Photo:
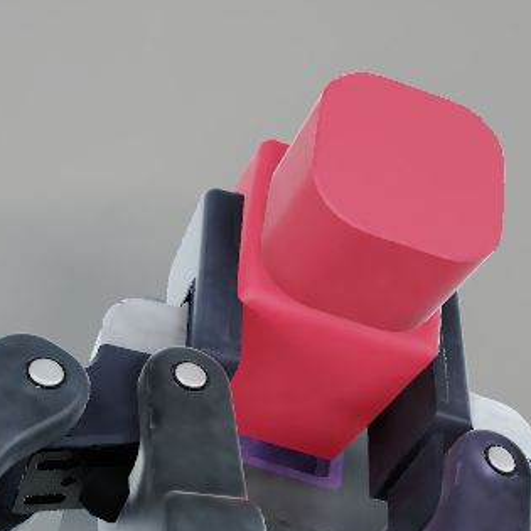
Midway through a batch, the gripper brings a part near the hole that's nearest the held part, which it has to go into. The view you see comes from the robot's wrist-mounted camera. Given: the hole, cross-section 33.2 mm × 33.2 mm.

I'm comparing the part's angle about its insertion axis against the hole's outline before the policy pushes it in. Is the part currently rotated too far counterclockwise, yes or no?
Yes.
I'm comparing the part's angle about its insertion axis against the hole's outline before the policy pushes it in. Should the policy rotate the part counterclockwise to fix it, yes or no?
No.
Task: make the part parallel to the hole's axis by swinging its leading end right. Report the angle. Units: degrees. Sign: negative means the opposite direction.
+11
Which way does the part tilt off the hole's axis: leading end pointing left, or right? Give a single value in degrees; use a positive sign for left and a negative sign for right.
+11
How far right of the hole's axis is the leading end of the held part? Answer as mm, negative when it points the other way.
+0.4
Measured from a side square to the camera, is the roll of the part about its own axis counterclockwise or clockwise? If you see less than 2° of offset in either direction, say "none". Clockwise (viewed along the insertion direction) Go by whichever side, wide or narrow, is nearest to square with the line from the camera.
counterclockwise
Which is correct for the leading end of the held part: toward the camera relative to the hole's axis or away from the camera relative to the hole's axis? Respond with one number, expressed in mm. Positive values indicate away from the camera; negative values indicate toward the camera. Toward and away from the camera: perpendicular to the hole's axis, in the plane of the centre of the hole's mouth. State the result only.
+0.6
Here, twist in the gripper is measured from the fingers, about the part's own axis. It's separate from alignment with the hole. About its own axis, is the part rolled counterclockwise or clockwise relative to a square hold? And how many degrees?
1° clockwise
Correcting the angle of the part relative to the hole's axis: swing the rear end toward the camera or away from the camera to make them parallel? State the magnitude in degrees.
24° away
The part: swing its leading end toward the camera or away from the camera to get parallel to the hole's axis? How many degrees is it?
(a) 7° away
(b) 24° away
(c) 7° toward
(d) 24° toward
d
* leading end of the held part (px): (261,360)
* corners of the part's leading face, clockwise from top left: (191,262), (350,312), (335,462), (162,412)
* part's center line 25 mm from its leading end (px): (317,287)
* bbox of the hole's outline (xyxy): [140, 326, 339, 479]
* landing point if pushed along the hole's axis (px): (249,396)
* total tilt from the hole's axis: 26°
